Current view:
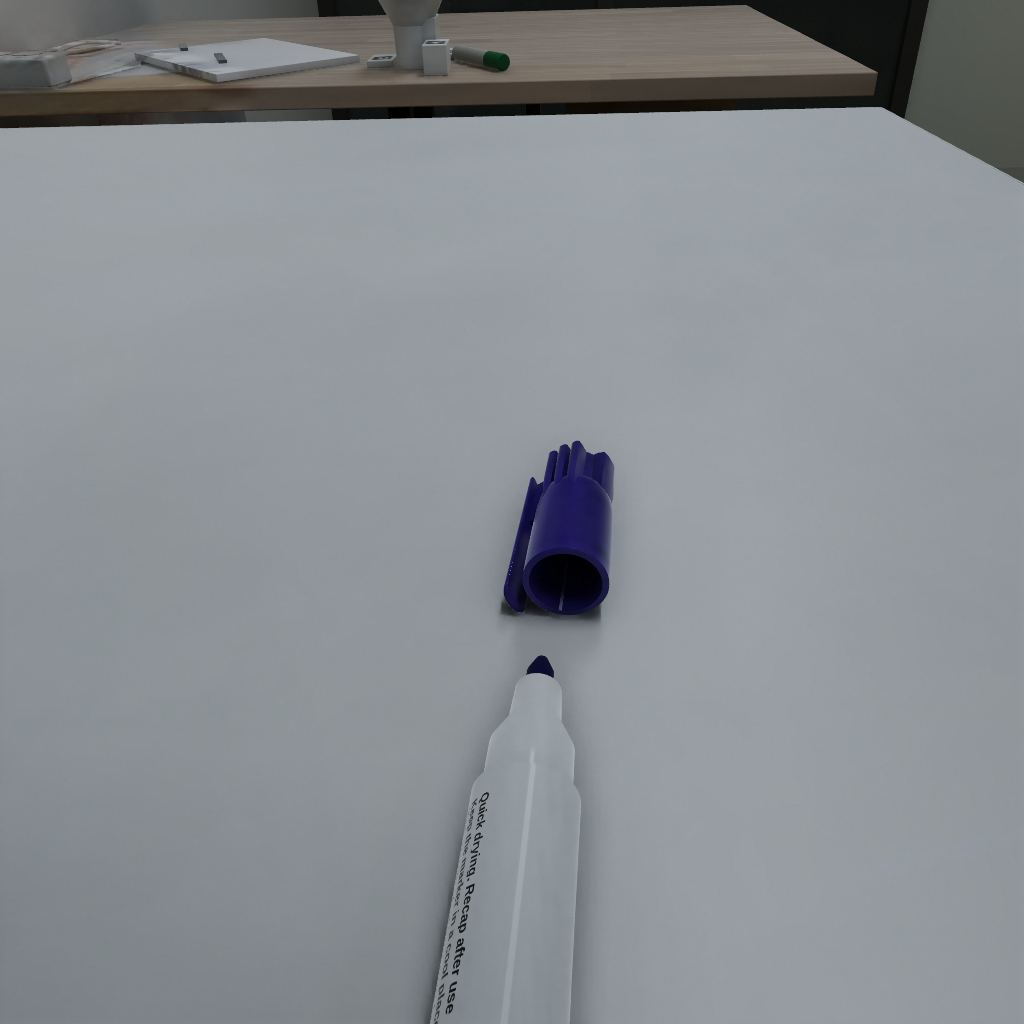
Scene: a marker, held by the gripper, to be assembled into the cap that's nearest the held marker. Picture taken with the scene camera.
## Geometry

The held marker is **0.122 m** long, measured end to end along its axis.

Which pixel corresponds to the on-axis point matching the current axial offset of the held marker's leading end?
[556, 656]
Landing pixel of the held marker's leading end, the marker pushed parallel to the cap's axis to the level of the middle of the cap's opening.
[553, 584]
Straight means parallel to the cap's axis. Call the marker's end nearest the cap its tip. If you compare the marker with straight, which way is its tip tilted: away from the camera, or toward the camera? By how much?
Away from the camera, 2 degrees
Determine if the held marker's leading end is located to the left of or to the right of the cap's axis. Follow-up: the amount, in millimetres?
left, 2 mm
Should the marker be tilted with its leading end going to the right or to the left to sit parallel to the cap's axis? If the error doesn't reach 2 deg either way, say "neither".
neither
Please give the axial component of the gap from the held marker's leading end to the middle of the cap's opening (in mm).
19 mm
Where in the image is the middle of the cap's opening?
[565, 583]
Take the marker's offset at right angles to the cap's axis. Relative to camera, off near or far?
Far
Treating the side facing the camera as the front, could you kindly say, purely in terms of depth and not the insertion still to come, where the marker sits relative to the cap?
Behind it
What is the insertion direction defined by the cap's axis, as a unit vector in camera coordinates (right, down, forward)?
[0.13, -0.57, 0.81]
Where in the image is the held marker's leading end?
[542, 657]
